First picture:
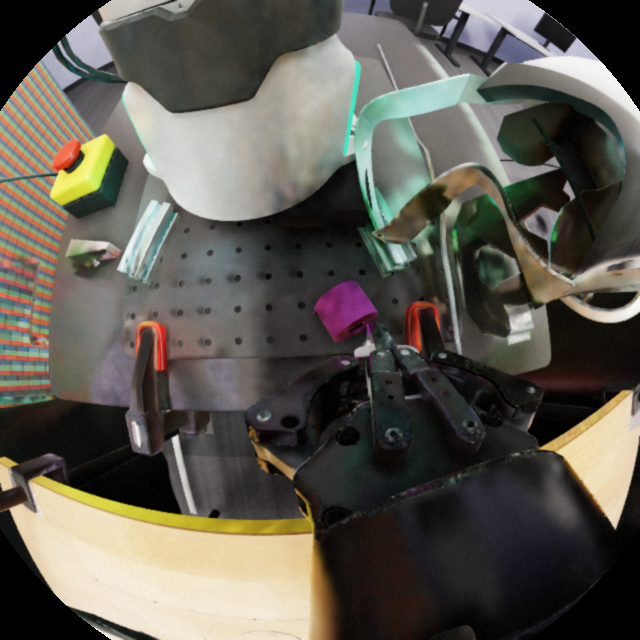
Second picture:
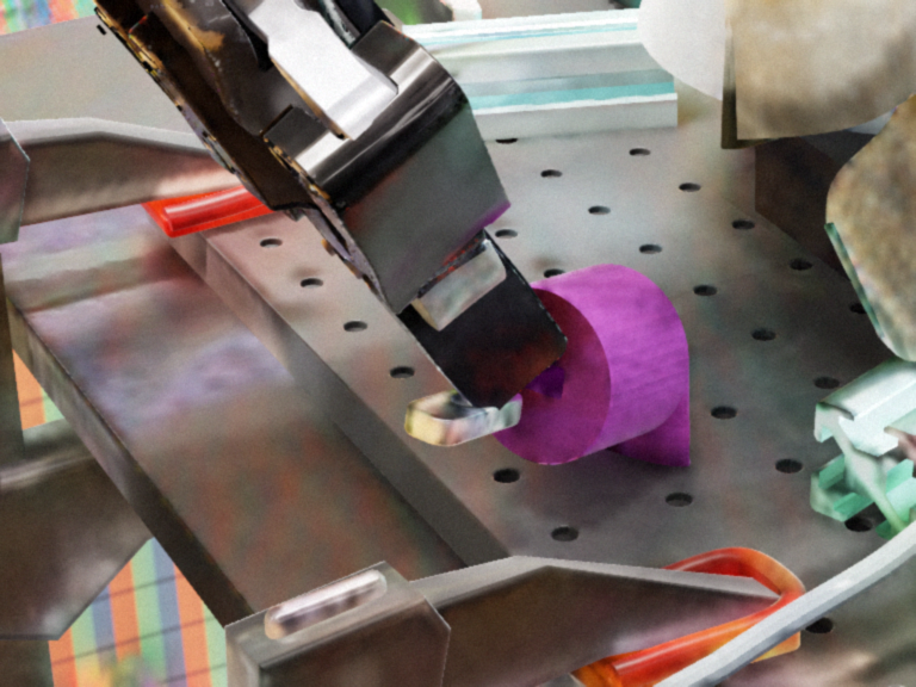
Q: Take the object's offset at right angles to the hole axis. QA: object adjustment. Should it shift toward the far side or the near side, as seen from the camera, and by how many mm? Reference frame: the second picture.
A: Near side, 1 mm

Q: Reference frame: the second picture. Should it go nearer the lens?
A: Yes

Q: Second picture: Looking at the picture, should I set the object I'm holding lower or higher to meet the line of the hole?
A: higher
